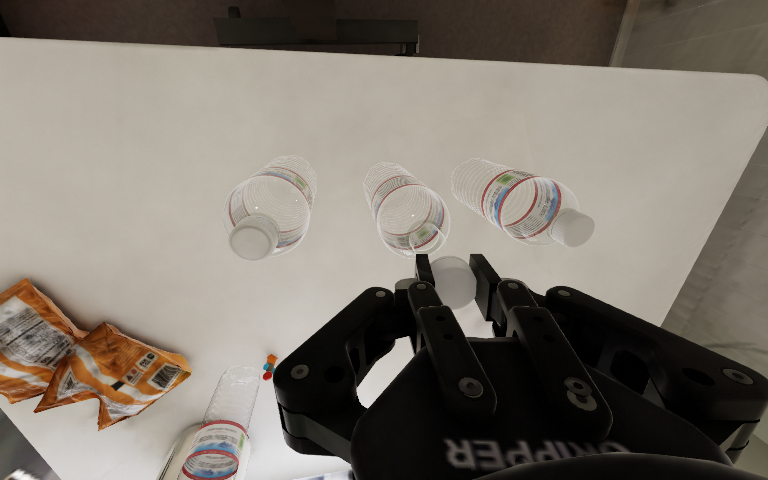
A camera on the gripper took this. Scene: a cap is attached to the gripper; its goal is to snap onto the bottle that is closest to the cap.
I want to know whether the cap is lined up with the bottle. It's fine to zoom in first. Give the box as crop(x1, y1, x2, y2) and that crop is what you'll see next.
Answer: crop(410, 190, 520, 300)
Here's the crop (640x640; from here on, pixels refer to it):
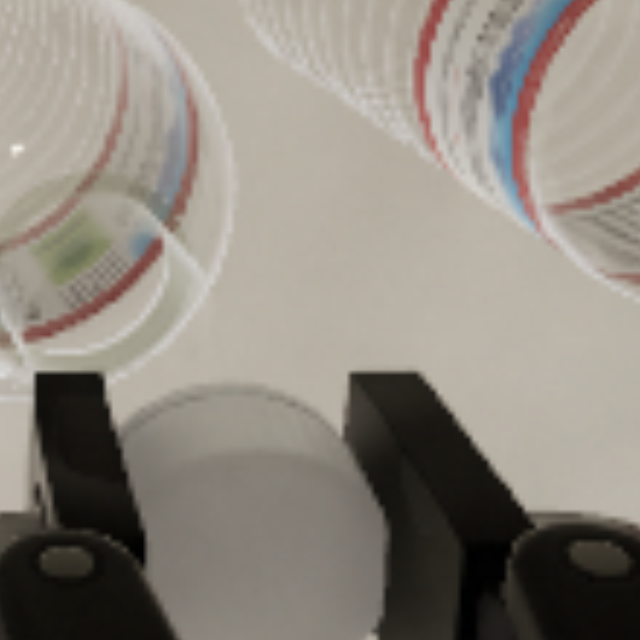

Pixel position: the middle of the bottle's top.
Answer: [85, 279]

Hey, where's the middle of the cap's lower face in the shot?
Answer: [220, 507]

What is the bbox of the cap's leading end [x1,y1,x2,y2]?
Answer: [82, 381, 359, 625]

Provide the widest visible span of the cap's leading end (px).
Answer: 280 px

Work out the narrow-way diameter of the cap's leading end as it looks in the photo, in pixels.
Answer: 241 px

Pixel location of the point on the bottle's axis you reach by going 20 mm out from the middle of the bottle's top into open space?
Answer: [134, 345]

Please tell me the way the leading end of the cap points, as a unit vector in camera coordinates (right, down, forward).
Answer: [0.04, -0.33, 0.94]

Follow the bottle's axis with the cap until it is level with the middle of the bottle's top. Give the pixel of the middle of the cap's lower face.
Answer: [69, 293]

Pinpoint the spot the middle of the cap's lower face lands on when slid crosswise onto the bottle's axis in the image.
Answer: [242, 489]

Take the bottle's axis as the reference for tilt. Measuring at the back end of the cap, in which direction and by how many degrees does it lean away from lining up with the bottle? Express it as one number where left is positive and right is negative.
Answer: +12°

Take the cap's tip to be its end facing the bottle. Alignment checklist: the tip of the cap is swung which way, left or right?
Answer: right

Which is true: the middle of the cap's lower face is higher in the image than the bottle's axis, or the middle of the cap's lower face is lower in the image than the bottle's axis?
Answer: lower

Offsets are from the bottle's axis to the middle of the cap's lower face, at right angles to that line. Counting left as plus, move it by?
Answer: -2.2 mm
